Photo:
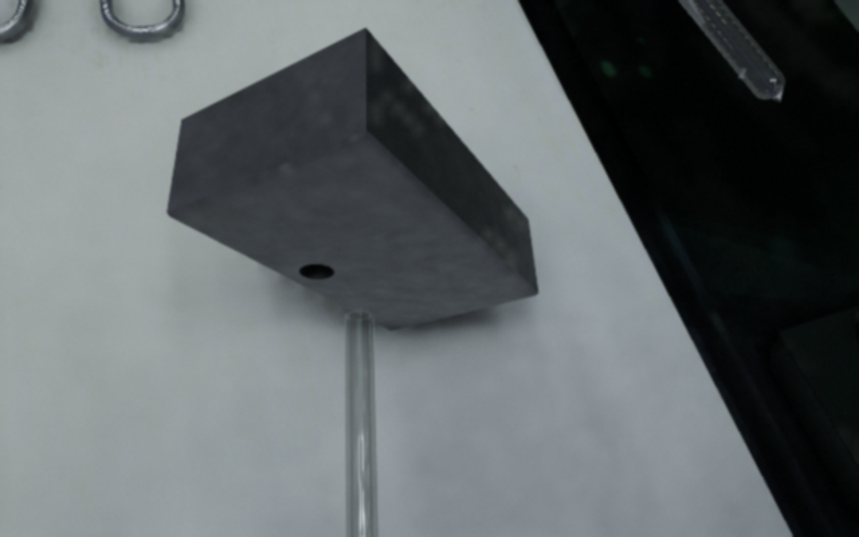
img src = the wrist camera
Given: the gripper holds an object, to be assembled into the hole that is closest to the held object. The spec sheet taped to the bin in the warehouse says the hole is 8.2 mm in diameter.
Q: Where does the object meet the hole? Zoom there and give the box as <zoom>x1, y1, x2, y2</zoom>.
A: <zoom>280, 240, 490, 450</zoom>
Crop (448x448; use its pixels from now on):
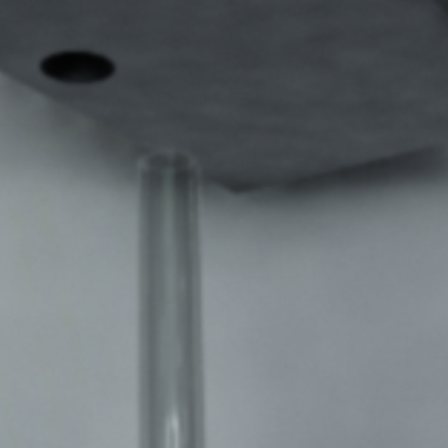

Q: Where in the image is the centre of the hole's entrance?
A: (77, 67)

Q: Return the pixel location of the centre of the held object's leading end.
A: (168, 160)

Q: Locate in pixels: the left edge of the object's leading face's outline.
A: (137, 160)

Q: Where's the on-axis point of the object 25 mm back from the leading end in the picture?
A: (171, 392)

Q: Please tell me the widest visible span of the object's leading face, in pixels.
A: 61 px

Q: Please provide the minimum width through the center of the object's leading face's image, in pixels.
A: 22 px

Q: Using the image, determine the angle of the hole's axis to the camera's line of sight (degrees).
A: 64 degrees

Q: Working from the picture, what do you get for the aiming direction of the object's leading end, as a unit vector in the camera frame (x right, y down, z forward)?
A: [-0.06, -0.90, 0.43]

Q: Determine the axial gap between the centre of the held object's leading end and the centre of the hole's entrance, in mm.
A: 11 mm

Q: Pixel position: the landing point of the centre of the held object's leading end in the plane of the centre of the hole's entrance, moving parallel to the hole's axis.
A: (168, 72)

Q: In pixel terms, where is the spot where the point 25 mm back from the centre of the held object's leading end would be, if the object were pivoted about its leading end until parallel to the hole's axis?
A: (167, 392)

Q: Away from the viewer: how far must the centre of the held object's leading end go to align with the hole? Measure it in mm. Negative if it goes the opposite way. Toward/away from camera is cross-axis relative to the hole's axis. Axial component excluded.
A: -1

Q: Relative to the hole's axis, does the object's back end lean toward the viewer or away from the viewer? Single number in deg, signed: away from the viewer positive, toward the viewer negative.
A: 0
